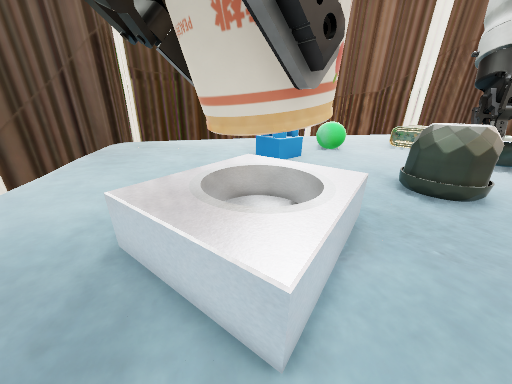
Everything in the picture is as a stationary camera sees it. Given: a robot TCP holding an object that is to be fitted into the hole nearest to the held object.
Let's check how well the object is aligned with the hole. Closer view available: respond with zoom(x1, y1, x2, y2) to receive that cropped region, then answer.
zoom(120, 0, 420, 300)
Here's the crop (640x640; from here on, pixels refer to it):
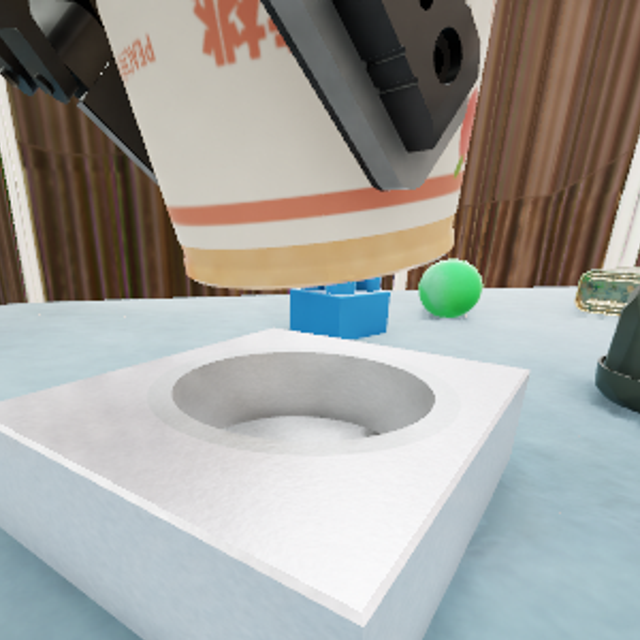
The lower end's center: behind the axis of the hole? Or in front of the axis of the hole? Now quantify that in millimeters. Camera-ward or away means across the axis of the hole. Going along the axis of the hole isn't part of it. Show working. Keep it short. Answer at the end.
Lower end at (316, 255), hole at (302, 384)
Gap along the axis ≈ 40.8 mm
Pushed straight in, it lands at (311, 389)
Its miss has a component of 5.0 px toward the viewer
Scale that way ≈ 1.02 px/mm
Offset = 5.0 / 1.02 = 4.9 mm
Answer: In front, 4.9 mm
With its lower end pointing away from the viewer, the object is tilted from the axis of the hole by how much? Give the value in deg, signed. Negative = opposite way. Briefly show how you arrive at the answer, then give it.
If it were straight, the object would be seen about 87° from end-on
It's seen about 80° from end-on
Its top leans 87 - 80 = 7° toward the viewer, so its lower end points away from the viewer
Answer: 7
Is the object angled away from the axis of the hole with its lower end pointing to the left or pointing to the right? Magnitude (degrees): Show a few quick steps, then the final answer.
Lower end at (316, 255)
30 mm back along its center line: (306, 132)
If it were straight, that would be at (320, 133)
The difference has a component of 14.1 px to the left
At about 3.9 px/mm, that's 14.1 / 3.9 = 3.6 mm
Its top leans asin(3.6 / 30) = 7° that way, so its lower end points to the right
Answer: Right, 7°
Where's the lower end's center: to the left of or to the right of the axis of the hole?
Right
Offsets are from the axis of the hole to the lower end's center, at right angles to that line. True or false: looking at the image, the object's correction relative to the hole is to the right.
False
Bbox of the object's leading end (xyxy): [187, 232, 453, 290]
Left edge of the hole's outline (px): (176, 380)
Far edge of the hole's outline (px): (304, 351)
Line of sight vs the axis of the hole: 71°
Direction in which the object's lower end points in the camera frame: [0.11, 0.87, 0.48]
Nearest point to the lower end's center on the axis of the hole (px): (306, 254)
